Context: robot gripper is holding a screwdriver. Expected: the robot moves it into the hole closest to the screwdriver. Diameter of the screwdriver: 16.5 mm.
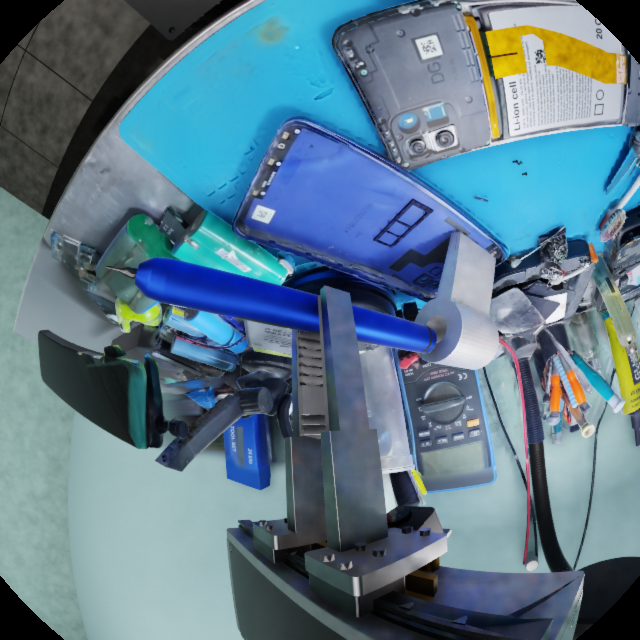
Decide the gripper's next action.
Tilt the screwdriver's back end 4 degrees farther from the camera, pivoting on its leading end. Shift the screwdriver 7.5 mm up in the image and 1.2 mm closer to the camera. Then guide it straight in.

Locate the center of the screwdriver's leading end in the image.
(427, 340)

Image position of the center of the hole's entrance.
(435, 329)

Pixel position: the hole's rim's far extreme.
(425, 326)

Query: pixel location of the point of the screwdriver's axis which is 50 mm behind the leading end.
(364, 325)

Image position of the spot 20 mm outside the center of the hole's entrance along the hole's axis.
(413, 322)

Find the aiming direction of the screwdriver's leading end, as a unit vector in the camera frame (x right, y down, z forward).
[0.85, 0.19, 0.49]

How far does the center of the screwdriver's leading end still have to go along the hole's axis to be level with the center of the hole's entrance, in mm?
3.2 mm

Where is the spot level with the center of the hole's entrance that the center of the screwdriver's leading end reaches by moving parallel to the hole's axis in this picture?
(430, 341)
